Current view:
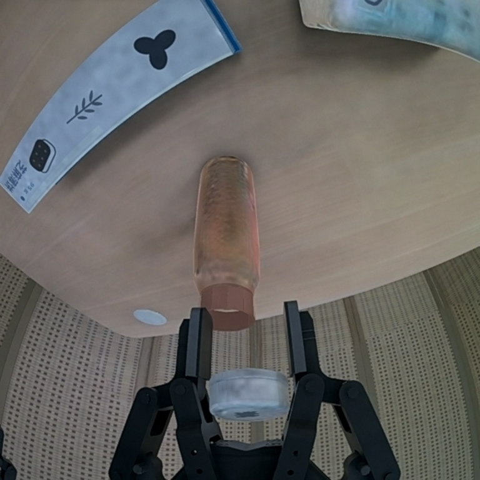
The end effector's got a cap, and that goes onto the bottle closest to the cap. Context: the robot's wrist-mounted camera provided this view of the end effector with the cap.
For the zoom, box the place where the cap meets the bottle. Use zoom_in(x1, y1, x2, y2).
zoom_in(160, 280, 330, 450)
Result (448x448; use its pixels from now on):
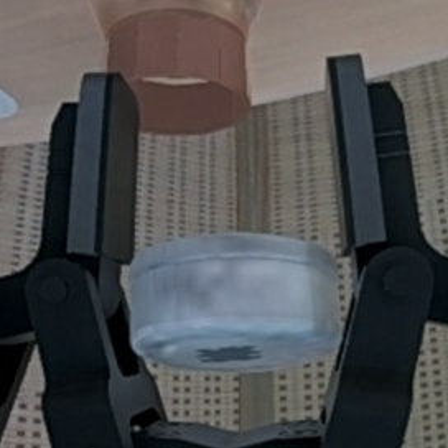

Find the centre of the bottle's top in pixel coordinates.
(174, 108)

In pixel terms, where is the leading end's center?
(233, 272)

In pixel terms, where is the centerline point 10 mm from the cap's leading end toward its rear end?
(234, 318)

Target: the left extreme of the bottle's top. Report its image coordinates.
(97, 106)

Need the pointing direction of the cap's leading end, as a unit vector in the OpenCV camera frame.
[0.01, -0.58, 0.81]

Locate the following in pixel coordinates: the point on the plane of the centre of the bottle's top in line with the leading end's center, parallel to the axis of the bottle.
(231, 104)

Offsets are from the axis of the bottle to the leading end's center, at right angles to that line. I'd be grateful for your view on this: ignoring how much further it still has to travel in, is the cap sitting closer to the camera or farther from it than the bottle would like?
closer

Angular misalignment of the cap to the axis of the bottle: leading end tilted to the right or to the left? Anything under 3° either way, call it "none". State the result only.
none

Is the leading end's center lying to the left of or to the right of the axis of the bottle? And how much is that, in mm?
12.7 mm right

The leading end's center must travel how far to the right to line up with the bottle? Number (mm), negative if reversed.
-12.7

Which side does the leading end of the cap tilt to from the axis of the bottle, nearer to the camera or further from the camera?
further

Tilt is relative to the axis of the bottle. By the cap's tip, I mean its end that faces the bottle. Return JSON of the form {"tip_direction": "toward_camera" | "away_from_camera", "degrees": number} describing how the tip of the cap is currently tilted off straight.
{"tip_direction": "away_from_camera", "degrees": 11}

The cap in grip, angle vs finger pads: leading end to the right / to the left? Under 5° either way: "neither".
neither
